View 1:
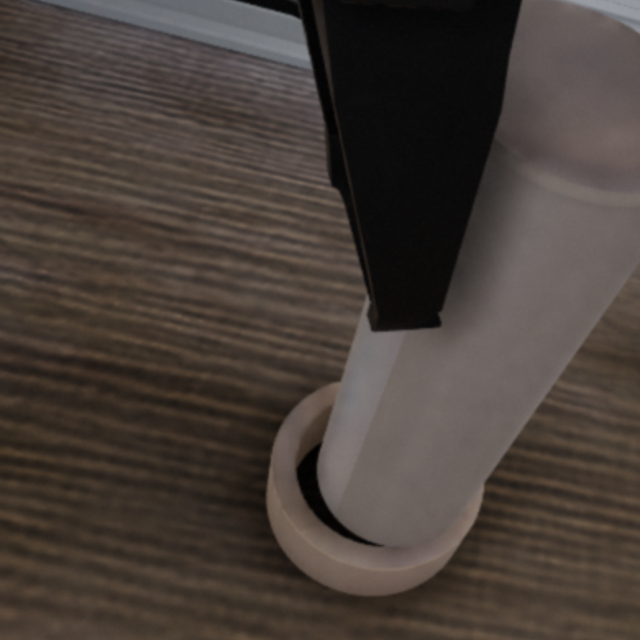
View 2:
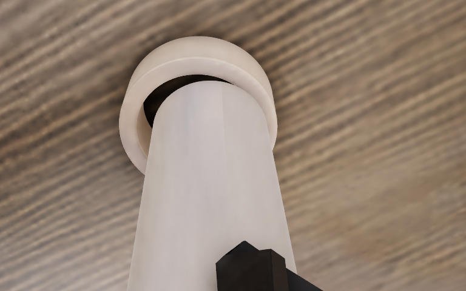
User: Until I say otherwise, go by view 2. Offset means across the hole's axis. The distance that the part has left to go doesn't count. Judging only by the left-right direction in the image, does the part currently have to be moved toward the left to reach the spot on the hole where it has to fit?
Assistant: Yes
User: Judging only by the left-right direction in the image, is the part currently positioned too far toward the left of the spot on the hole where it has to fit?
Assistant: No
